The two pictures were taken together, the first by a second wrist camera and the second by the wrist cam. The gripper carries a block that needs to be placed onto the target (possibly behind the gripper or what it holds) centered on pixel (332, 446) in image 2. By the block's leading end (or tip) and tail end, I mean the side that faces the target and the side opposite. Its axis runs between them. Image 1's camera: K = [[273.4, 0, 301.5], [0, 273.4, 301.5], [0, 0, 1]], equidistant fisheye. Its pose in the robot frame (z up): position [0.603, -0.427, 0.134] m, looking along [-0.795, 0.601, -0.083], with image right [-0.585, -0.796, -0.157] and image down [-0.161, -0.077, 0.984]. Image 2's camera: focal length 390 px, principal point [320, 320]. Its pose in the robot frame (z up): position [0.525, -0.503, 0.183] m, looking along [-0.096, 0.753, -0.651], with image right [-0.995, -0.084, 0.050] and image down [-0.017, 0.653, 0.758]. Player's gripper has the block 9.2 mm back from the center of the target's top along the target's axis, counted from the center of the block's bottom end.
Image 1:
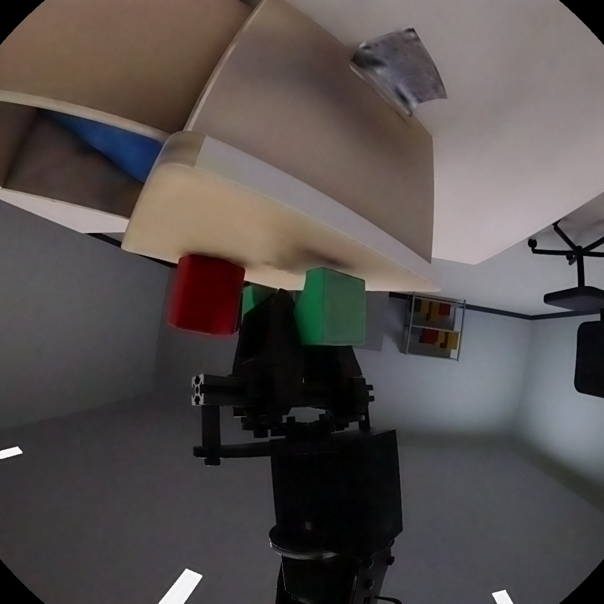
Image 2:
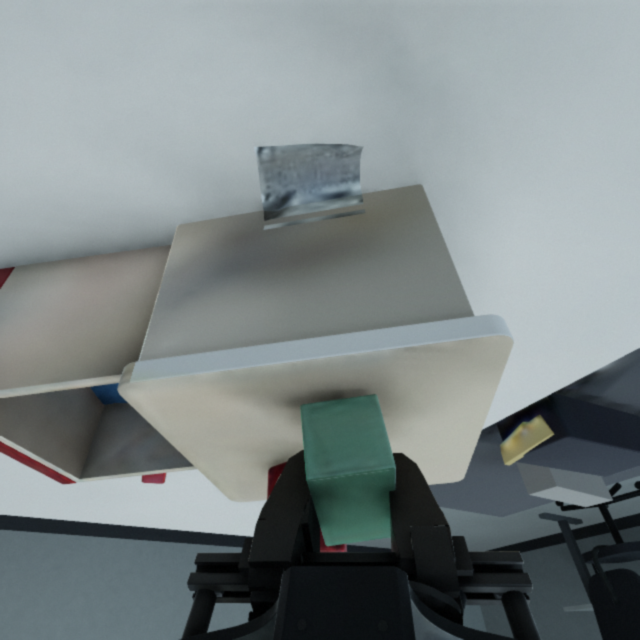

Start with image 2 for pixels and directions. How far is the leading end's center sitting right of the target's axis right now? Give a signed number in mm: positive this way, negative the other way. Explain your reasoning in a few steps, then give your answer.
Leading end at [343, 439], target at [332, 446]
Gap along the axis ≈ 9.2 mm
Pushed straight on, it lands at [342, 420]
Its miss has a component of 11.7 px right
Scale that way ≈ 2.13 px/mm
Offset = 11.7 / 2.13 = 5.5 mm
Answer: 5.5
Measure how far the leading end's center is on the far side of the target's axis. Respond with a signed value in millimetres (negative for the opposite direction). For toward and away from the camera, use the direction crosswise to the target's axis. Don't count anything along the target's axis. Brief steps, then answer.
Image 2: leading end at [343, 439], target at [332, 446]
Image 1: leading end at [299, 282], target at [260, 264]
Let g be the gap along the axis, d the offset away from image 2's camera, and s the offset to the right in image 2
s ≈ 5.5 mm
In image 2 it looks -2.2 mm out along the axis: 0.92 g + 0.38 d - 0.01 s = -2.2
In image 1 it looks 20.1 mm across the axis (right is positive): -0.56 d + 0.83 s = 20.1
Solving: g = 9.1 mm, d = -27.7 mm
Answer: -27.7
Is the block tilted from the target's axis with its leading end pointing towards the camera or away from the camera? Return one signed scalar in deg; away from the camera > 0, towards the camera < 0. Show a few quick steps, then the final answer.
If it were straight, the block would be seen about 67° from end-on
It's seen about 58° from end-on
Its tail end leans 67 - 58 = 9° towards the camera, so its leading end points away from the camera
Answer: 9
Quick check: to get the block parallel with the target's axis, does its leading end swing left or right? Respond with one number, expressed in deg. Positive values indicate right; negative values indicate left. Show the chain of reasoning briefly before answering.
Leading end at [343, 439]
30 mm back along its center line: [354, 511]
If it were straight, that would be at [351, 515]
The difference has a component of 4.0 px right
At about 2.68 px/mm, that's 4.0 / 2.68 = 1.5 mm
Its tail end leans asin(1.5 / 30) = 3° that way, so its leading end points left
Answer: 3
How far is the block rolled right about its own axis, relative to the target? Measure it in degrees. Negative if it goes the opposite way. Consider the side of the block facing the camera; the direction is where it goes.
2
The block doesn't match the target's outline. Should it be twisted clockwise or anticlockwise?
anticlockwise
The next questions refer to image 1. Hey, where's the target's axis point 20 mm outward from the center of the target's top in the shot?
[254, 299]
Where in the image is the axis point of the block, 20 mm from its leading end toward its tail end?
[298, 323]
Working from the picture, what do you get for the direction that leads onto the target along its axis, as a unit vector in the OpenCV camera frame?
[0.16, -0.98, 0.08]
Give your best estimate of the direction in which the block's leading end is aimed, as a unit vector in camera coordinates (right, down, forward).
[0.02, -0.99, 0.15]
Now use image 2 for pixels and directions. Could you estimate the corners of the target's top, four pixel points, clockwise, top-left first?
[103, 382], [528, 331], [462, 482], [232, 503]
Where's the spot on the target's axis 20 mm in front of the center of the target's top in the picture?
[335, 487]
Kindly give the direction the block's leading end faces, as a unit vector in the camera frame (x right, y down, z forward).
[-0.09, -0.65, 0.76]
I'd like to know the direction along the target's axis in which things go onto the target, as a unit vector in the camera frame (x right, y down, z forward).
[-0.05, -0.76, 0.65]
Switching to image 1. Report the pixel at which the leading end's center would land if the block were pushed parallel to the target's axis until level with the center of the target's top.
[302, 264]
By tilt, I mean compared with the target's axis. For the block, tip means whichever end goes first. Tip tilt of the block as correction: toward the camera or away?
As correction, the tip should be tilted 5° toward the camera.
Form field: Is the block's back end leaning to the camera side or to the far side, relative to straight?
The back end leans 5° to the camera side.
